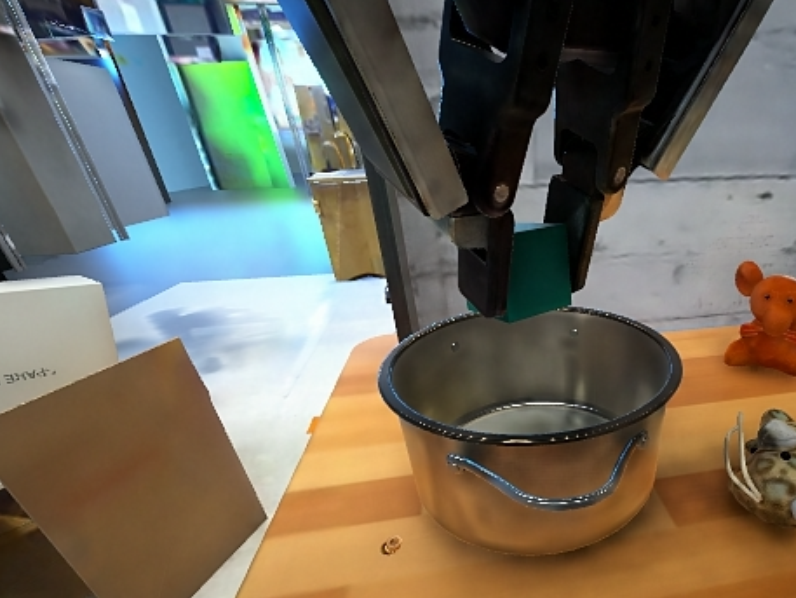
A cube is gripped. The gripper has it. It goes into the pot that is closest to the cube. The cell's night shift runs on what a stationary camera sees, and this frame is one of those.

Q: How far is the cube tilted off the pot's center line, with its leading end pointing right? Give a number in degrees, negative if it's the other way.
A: 4
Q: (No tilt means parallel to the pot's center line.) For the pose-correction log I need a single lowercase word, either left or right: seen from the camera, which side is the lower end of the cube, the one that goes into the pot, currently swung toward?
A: right
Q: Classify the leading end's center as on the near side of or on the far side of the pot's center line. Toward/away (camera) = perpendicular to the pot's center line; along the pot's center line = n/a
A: Near side
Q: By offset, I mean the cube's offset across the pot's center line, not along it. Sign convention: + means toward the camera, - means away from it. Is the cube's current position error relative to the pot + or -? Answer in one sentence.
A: The error is +.
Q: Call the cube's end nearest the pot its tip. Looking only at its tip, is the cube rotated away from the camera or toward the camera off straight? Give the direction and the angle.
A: Toward the camera, 4°
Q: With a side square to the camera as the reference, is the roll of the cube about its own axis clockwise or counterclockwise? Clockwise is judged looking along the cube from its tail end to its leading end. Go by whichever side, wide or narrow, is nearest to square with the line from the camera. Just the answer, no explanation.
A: Counterclockwise
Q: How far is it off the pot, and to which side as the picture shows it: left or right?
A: 4 mm to the left
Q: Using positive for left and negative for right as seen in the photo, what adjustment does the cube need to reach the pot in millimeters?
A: -4 mm
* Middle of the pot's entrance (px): x=531, y=353
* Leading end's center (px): x=519, y=307
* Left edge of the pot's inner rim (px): x=393, y=359
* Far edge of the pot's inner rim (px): x=528, y=307
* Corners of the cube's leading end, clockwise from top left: x=467, y=310, x=527, y=294, x=572, y=305, x=508, y=324
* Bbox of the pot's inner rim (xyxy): [390, 307, 669, 433]
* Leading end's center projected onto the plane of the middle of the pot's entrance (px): x=522, y=368
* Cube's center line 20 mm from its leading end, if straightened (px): x=515, y=254
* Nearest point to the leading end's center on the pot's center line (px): x=529, y=295
